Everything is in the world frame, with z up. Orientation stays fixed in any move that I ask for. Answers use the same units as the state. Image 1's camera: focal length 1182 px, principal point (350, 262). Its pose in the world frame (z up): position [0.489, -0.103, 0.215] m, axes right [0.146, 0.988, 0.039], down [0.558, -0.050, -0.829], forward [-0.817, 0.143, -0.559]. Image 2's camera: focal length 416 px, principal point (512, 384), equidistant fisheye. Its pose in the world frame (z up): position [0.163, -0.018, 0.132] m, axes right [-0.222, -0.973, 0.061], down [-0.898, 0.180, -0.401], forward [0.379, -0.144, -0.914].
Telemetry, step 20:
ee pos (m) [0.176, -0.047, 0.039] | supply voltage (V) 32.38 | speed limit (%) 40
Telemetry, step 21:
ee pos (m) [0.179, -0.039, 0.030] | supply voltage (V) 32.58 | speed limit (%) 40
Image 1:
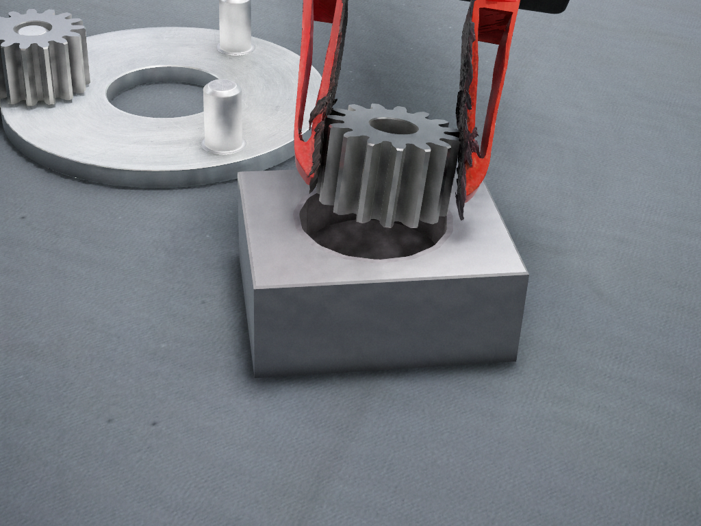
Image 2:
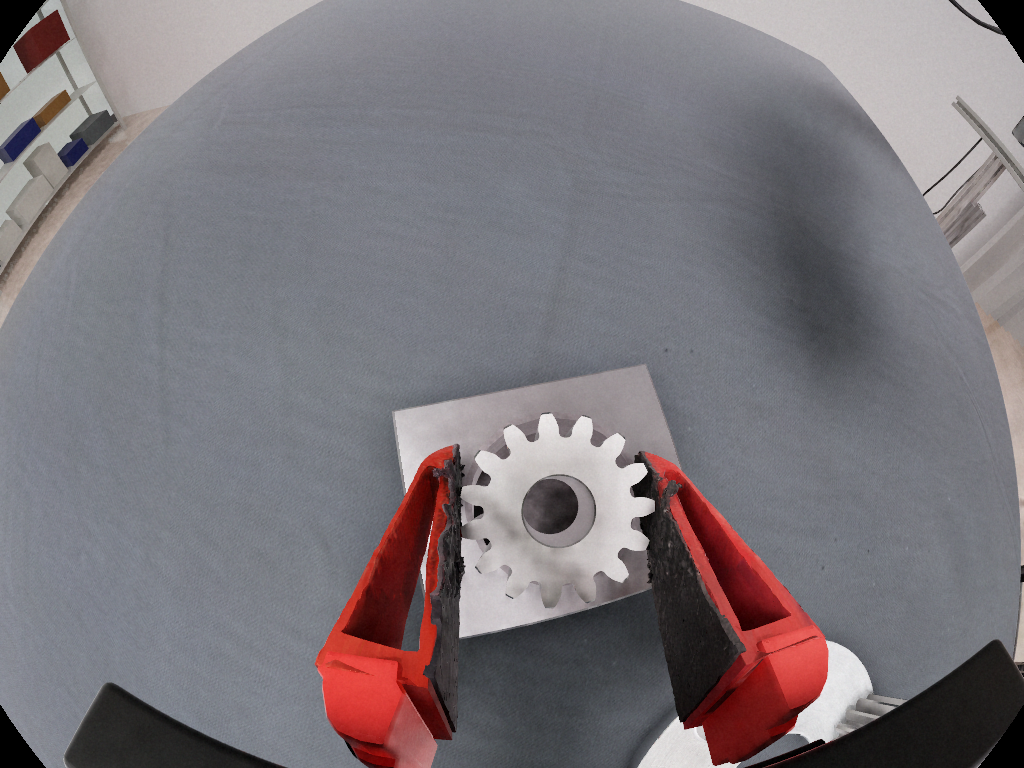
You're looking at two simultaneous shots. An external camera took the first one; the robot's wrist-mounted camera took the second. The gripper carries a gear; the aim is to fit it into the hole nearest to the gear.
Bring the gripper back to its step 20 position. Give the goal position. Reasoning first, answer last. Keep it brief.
Now at [0.179, -0.039, 0.030]
Move by [-0.003, -0.008, 0.009]
x: 0.179 - 0.003 = 0.176
y: -0.039 - 0.008 = -0.047
z: 0.030 + 0.009 = 0.039
So: [0.176, -0.047, 0.039]
